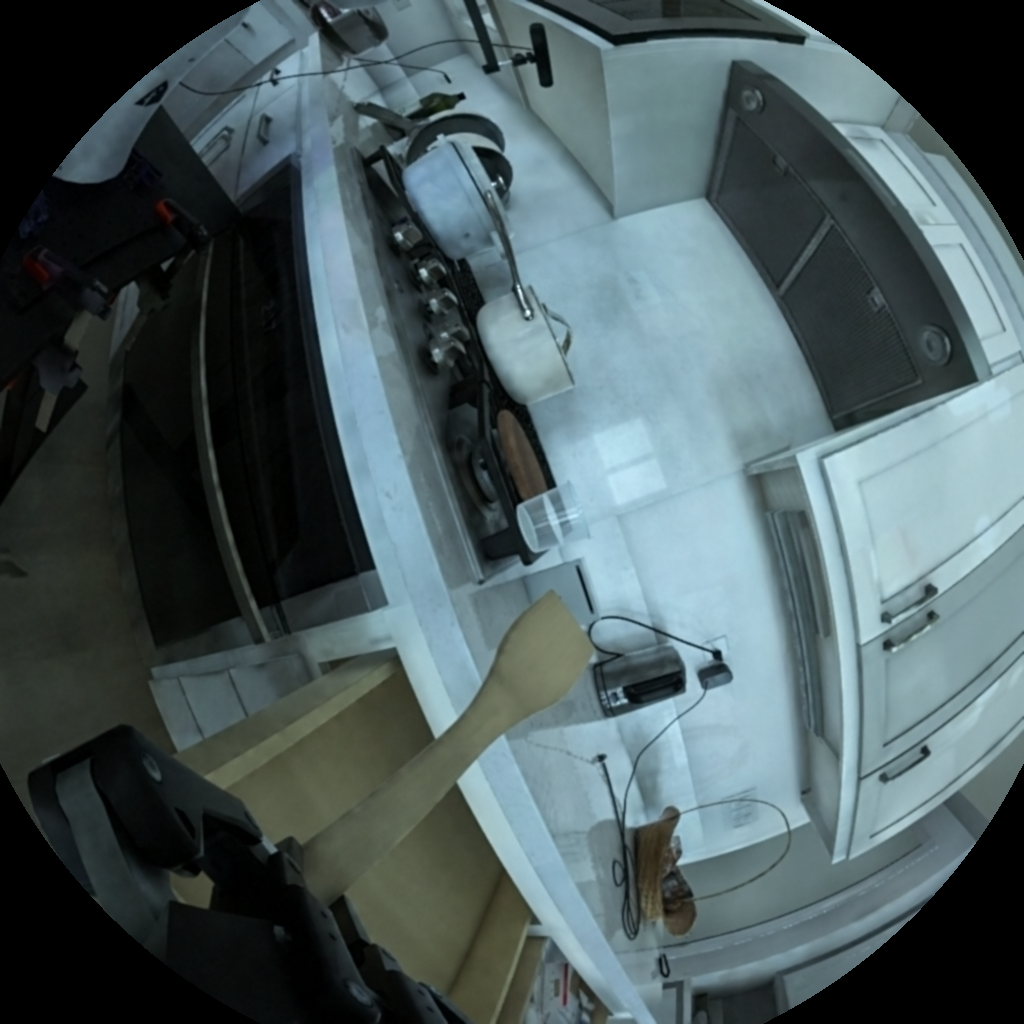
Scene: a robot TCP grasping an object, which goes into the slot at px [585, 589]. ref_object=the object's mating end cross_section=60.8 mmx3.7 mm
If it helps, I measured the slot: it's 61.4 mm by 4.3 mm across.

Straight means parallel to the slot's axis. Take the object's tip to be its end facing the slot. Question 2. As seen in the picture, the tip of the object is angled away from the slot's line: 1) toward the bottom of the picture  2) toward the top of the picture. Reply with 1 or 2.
2

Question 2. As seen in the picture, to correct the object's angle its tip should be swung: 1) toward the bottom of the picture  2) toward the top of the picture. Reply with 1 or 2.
1

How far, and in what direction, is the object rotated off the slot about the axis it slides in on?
16 degrees counterclockwise

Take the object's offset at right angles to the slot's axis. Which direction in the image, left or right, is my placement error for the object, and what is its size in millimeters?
Right, 12 mm

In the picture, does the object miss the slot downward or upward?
It misses upward in the picture.

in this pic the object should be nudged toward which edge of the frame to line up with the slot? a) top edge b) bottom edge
b

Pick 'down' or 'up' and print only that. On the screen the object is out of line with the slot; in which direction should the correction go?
down

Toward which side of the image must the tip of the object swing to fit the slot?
Left

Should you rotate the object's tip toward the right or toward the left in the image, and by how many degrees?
Toward the left, 15°

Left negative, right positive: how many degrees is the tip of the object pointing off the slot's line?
15°
